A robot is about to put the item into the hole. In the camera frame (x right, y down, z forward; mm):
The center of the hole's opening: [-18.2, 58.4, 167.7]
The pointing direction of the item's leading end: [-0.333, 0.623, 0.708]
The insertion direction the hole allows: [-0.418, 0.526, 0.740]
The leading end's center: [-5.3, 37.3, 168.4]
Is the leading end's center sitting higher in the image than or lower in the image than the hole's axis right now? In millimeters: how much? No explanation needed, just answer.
17.7 mm higher

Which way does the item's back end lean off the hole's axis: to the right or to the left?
Left

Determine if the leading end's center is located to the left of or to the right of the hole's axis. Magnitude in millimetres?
6.8 mm right

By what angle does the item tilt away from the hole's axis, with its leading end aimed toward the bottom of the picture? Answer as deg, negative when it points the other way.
6
